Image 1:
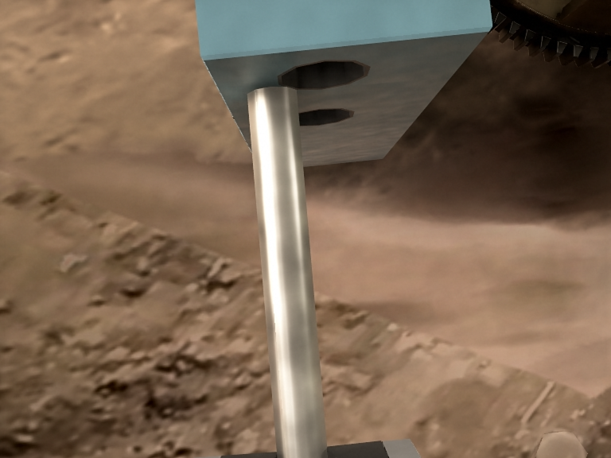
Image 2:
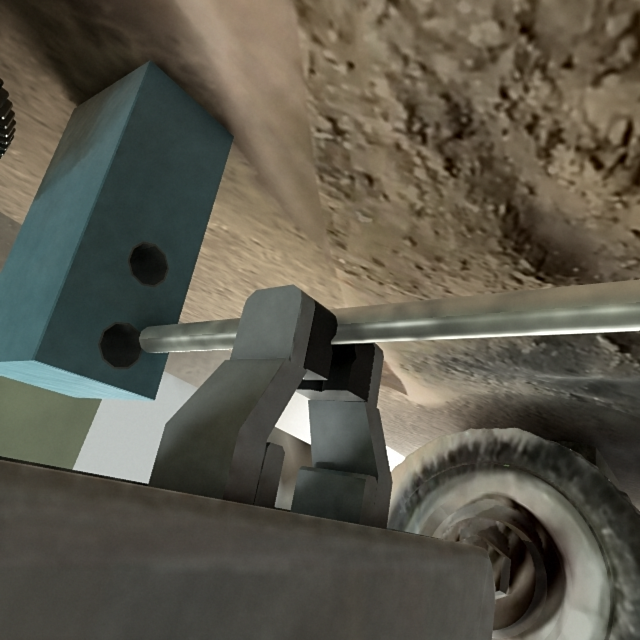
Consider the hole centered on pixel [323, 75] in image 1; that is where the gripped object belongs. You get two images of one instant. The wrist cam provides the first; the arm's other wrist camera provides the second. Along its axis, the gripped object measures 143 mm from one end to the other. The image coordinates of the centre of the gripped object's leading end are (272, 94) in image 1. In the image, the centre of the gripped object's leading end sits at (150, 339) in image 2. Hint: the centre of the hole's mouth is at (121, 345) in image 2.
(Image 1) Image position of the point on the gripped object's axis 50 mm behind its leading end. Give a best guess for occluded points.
(296, 380)
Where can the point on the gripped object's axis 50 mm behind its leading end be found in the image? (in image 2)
(261, 332)
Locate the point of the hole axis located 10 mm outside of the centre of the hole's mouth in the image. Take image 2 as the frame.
(139, 344)
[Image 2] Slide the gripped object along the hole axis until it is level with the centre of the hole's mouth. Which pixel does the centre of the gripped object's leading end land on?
(149, 339)
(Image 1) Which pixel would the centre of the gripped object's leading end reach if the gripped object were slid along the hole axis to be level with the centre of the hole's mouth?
(271, 90)
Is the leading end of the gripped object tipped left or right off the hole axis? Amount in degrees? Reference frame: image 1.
right, 1°
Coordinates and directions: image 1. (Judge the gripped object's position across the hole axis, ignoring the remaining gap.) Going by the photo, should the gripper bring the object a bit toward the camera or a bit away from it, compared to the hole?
A bit toward the camera, 5.2 mm.
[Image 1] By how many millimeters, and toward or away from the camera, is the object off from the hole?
5.2 mm away from the camera.
